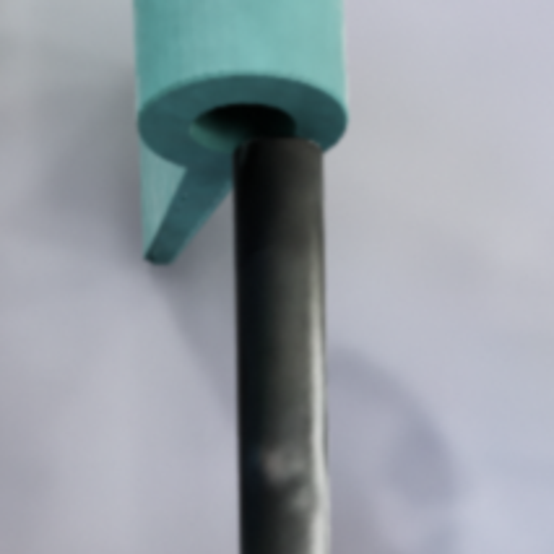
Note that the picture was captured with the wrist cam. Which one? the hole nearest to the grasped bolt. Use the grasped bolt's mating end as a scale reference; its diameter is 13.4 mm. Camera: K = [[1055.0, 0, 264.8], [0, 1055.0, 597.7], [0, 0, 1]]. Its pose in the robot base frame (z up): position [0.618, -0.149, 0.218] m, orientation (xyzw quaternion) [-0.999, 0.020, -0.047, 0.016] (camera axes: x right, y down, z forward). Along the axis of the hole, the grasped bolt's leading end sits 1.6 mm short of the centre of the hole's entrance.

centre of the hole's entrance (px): (243, 129)
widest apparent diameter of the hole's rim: 106 px
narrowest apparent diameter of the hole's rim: 50 px
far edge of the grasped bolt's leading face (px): (278, 168)
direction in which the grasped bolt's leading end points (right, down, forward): [-0.02, -1.00, -0.05]
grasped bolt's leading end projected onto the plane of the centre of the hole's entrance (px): (277, 140)
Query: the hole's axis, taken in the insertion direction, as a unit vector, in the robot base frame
[0.00, 1.00, 0.00]
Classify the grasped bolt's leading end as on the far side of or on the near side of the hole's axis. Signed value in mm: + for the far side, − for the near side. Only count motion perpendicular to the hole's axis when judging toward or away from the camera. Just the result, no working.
3.9
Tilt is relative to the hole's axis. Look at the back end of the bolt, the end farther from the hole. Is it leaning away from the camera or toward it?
Away
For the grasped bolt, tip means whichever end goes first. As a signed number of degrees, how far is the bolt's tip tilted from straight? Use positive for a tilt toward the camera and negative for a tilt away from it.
+4°
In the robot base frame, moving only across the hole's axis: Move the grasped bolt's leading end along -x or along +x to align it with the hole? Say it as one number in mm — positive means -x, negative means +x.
5.2
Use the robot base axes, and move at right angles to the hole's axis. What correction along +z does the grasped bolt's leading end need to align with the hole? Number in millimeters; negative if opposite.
3.4
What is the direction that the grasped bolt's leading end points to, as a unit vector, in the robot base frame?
[0.02, 1.00, 0.08]
